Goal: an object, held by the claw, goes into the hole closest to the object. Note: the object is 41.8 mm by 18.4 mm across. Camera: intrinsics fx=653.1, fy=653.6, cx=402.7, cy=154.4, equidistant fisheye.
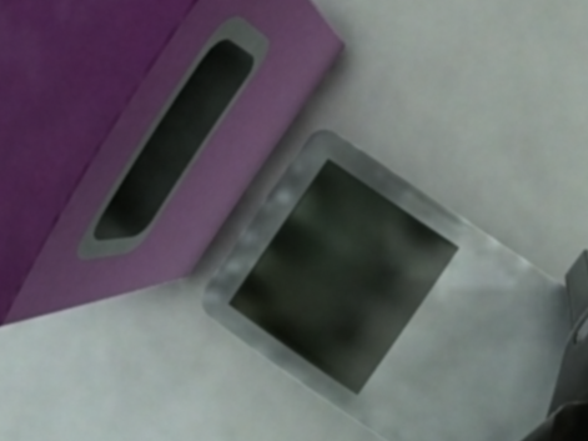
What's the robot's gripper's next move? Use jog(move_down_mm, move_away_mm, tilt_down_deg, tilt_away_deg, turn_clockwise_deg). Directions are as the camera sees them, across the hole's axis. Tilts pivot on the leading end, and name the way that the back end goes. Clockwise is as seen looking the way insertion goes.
jog(-0.4, 0.3, 2, -1, -7)

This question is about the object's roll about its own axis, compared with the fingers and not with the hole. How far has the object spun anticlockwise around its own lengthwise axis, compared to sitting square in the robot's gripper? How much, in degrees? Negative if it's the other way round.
-20
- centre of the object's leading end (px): (261,215)
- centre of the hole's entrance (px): (175,145)
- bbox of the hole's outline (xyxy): [85, 33, 259, 242]
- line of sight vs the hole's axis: 67 degrees
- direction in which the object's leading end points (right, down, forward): [-0.83, -0.56, 0.09]
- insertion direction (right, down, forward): [-0.81, -0.57, 0.11]
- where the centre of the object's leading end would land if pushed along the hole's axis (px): (173,146)
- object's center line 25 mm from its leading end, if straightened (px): (366,293)
